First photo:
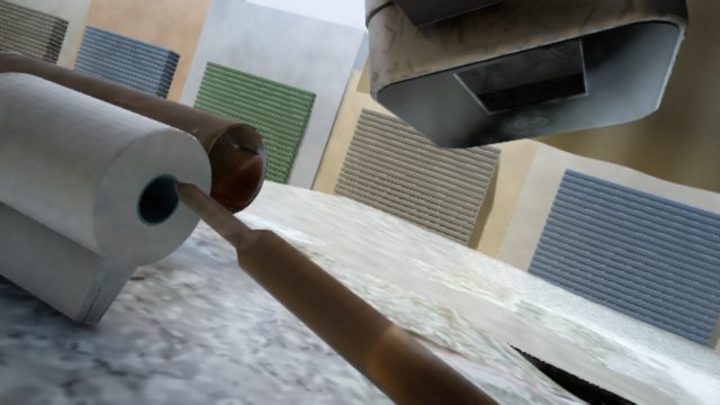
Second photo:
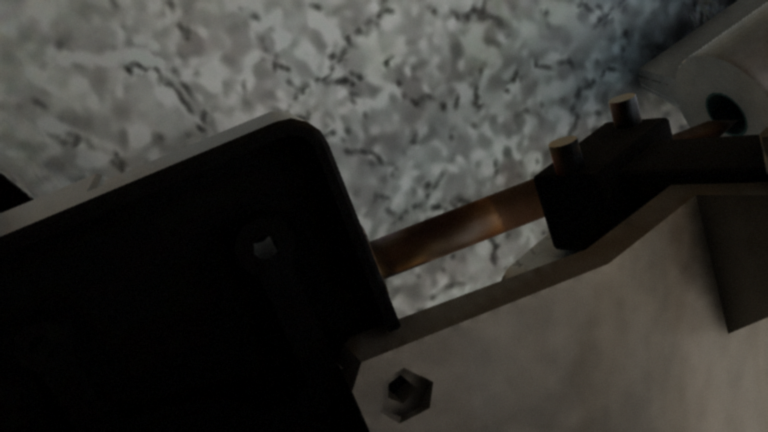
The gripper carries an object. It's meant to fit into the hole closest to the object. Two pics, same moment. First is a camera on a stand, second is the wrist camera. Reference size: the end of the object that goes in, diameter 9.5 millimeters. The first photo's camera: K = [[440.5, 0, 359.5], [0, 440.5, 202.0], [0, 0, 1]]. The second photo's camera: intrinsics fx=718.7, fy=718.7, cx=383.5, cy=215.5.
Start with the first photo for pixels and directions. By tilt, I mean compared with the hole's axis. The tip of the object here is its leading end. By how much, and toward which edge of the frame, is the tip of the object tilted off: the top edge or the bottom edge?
11° toward the top edge
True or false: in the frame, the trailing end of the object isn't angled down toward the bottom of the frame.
False
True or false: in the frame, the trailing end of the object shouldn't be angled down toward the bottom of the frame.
True
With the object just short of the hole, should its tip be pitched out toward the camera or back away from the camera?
Out toward the camera
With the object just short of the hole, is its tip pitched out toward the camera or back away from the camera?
Back away from the camera
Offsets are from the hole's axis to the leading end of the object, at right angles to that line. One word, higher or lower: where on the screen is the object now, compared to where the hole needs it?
higher
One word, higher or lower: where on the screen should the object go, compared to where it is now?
lower
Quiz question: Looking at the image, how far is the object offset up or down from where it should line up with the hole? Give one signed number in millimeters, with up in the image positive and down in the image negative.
+5.3 mm
